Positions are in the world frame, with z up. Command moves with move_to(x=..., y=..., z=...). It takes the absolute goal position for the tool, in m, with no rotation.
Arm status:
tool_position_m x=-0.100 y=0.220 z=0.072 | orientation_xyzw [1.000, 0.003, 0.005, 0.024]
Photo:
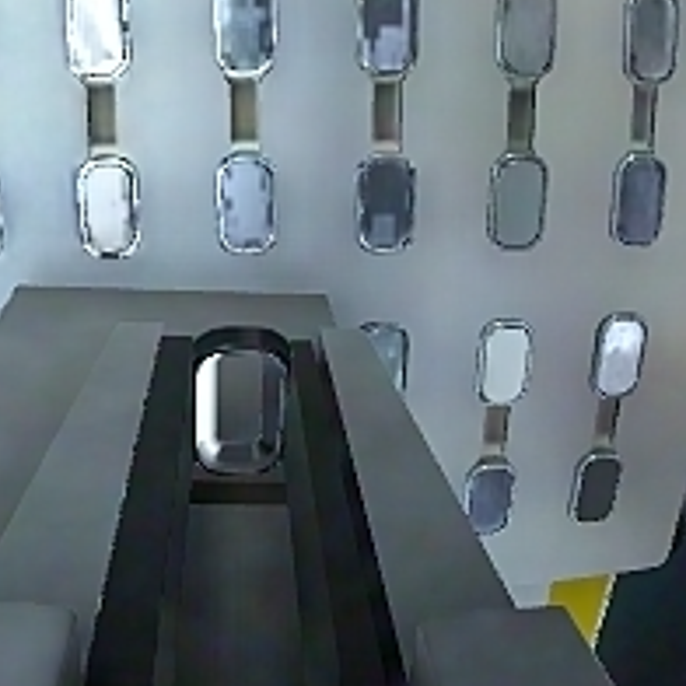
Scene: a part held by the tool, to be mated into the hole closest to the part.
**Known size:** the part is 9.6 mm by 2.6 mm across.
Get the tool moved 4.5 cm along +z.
move_to(x=-0.100, y=0.220, z=0.117)
